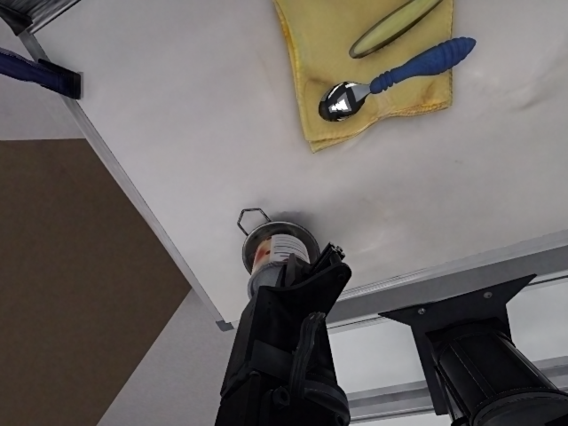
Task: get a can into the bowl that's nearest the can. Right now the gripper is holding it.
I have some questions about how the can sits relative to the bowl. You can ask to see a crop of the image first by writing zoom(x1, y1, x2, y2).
zoom(220, 180, 350, 310)
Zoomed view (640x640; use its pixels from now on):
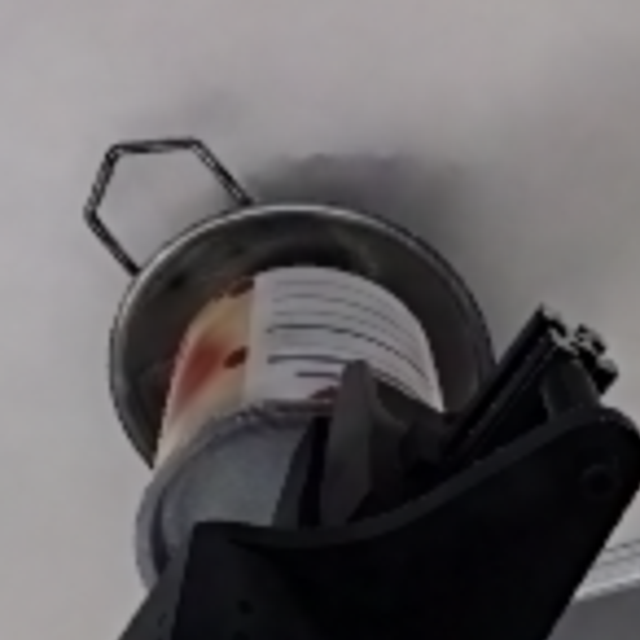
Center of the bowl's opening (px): (300, 382)
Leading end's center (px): (304, 379)
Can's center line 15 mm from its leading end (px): (304, 417)
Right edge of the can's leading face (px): (432, 390)
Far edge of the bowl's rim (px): (282, 526)
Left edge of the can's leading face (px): (175, 368)
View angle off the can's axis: 35 degrees
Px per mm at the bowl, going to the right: 3.9
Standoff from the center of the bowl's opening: 6.4 mm
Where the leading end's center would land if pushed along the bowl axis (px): (306, 365)
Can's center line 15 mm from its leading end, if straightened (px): (300, 415)

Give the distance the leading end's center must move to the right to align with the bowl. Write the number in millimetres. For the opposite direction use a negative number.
-1.1

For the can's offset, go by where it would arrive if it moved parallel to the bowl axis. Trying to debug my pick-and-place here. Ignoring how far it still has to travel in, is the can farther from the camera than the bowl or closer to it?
Closer

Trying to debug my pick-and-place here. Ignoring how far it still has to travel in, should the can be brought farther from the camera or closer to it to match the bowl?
Farther

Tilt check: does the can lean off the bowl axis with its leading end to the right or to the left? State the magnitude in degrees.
Left, 4 degrees

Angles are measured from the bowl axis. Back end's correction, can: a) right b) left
b
